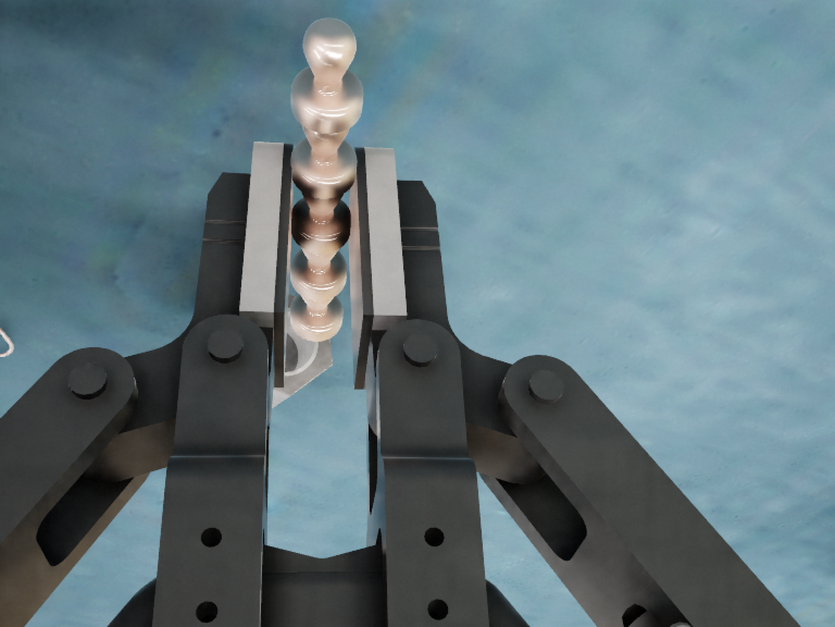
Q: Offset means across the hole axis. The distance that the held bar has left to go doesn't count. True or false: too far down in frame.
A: False
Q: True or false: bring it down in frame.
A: True
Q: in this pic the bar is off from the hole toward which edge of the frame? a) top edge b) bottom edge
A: a
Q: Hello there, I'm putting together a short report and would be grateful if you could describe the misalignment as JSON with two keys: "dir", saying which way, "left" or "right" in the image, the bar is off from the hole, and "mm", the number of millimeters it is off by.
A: {"dir": "right", "mm": 4.8}
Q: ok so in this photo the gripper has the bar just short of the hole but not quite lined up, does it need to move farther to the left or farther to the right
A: farther to the left
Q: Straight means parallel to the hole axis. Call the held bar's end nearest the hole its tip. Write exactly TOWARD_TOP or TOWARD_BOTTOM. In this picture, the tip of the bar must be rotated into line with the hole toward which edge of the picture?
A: TOWARD_TOP
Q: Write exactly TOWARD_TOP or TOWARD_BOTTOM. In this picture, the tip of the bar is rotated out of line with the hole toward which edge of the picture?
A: TOWARD_BOTTOM
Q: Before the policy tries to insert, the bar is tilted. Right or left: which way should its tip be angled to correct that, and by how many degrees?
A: Left, 12 degrees
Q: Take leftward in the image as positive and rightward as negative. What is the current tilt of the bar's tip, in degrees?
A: -12°
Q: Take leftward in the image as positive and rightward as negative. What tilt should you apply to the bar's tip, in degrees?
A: 12°
